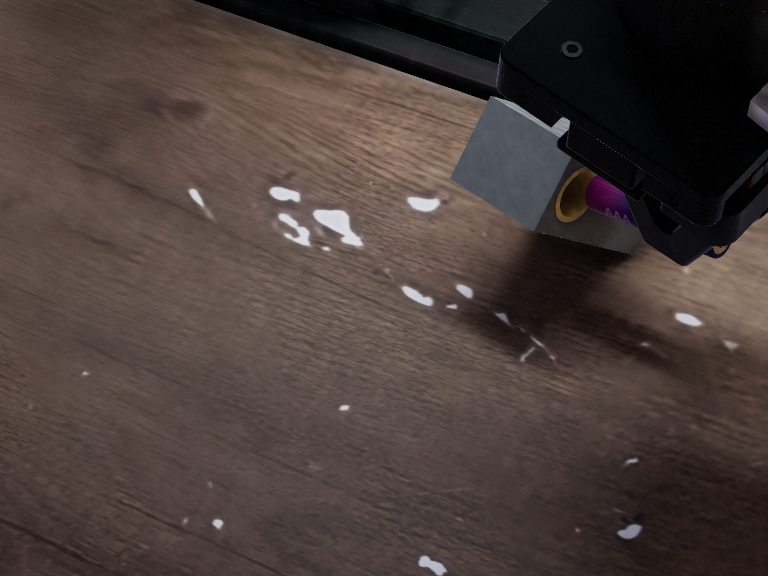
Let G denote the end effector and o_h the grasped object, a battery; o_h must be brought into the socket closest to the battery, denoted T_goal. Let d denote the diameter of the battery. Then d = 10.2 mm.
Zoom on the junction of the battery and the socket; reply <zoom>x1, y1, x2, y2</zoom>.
<zoom>530, 130, 660, 260</zoom>
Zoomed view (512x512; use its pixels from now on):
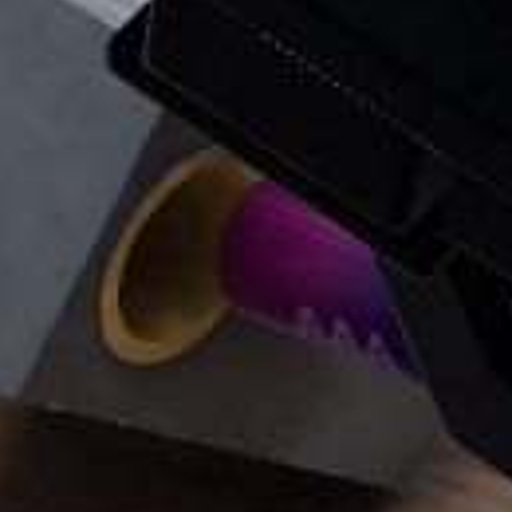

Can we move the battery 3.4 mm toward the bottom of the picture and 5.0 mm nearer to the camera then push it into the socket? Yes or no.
No. Tilt the battery's rear end 8° toward the bottom of the picture and 3° further from the camera, pivoting on its leading end. Then make that move, and slide it straight in.
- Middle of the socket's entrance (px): (187, 254)
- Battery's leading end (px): (255, 239)
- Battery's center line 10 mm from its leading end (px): (368, 283)
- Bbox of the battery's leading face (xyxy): [208, 168, 303, 309]
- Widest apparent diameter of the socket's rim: 197 px
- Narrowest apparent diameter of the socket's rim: 105 px
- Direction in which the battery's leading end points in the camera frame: [-0.73, -0.32, 0.60]
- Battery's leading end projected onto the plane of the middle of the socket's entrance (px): (245, 233)
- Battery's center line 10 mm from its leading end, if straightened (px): (361, 303)
